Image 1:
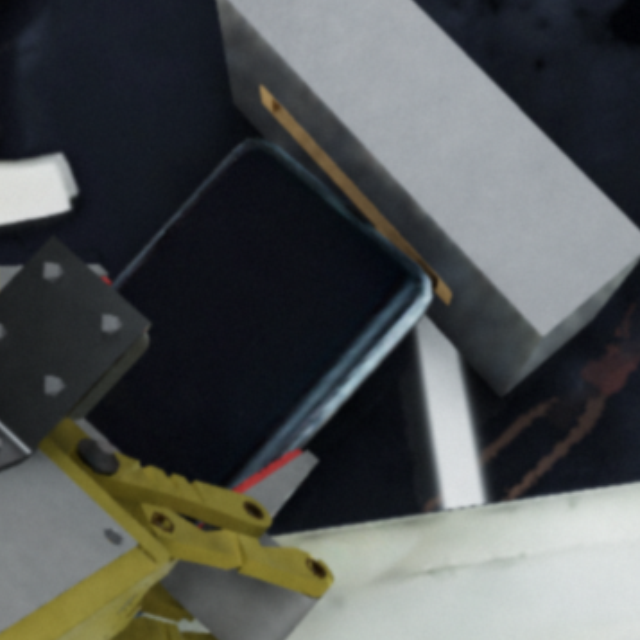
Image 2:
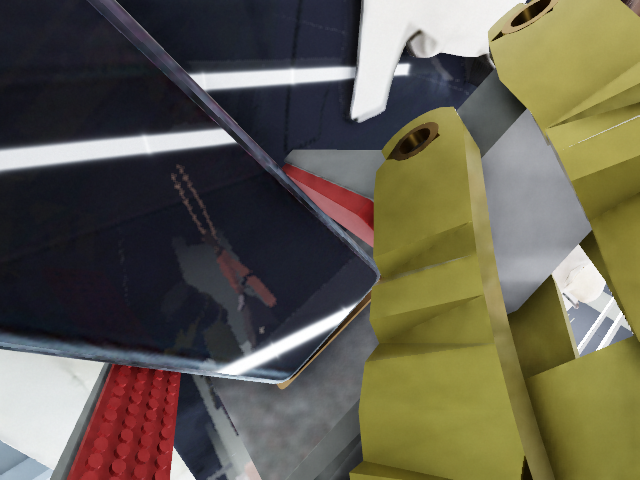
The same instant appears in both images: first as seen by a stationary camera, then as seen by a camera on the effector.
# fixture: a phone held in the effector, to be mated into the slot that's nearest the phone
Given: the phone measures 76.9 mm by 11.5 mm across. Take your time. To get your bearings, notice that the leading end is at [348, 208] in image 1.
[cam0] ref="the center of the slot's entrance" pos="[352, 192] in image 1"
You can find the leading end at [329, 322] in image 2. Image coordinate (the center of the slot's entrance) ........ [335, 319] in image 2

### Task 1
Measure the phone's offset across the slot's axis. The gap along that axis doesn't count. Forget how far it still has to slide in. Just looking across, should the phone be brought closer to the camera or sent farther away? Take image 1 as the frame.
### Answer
farther away
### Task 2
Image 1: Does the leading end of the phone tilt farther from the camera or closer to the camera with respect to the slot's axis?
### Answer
closer
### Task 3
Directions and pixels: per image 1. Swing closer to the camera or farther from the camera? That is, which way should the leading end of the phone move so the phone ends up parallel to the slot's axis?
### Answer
farther
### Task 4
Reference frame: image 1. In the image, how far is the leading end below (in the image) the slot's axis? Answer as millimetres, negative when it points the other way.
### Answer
2.8
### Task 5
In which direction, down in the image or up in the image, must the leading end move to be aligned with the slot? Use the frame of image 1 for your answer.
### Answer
up
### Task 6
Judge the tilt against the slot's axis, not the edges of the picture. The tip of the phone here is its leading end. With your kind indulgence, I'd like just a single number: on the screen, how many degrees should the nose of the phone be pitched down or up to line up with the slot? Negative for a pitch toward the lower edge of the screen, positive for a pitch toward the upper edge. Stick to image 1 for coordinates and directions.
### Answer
-9°
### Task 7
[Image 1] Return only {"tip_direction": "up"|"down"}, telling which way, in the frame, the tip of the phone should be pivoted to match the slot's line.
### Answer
{"tip_direction": "down"}
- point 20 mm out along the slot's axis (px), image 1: [302, 232]
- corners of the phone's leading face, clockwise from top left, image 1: [263, 132], [434, 275], [433, 284], [267, 145]
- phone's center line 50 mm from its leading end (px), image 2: [271, 296]
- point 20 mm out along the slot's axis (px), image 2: [323, 308]
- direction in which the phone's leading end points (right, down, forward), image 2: [0.48, 0.42, 0.77]
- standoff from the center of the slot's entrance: 4.6 mm
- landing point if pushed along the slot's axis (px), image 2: [332, 324]
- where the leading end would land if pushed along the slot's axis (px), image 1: [359, 198]
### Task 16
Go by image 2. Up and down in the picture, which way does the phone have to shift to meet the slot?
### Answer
Up
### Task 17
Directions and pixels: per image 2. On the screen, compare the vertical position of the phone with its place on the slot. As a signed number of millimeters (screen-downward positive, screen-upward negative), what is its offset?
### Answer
+2.9 mm
